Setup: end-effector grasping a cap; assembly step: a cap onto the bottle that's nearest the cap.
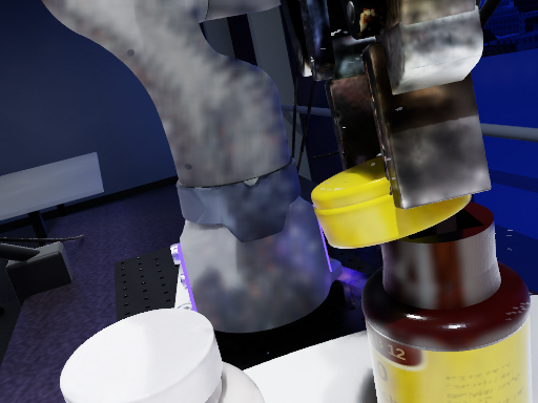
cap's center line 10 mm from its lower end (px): (384, 183)

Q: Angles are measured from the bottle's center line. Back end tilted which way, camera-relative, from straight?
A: Away from the camera.

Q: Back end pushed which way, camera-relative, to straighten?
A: Toward the camera.
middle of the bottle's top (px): (433, 219)
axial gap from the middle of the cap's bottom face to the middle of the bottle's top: 7.5 mm
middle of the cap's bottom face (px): (396, 217)

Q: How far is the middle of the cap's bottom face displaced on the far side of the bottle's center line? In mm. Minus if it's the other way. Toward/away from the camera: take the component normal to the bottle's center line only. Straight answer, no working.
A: -13.6

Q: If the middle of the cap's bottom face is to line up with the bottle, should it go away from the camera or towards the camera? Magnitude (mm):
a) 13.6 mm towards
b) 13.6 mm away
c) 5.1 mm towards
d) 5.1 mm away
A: b

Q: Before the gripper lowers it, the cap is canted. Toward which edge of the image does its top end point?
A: Left
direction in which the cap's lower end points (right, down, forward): [0.37, 0.92, 0.13]
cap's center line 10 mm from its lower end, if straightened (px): (392, 182)

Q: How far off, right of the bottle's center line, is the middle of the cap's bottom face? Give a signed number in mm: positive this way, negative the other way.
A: -10.2
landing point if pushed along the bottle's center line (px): (399, 241)
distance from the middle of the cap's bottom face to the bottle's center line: 17.0 mm
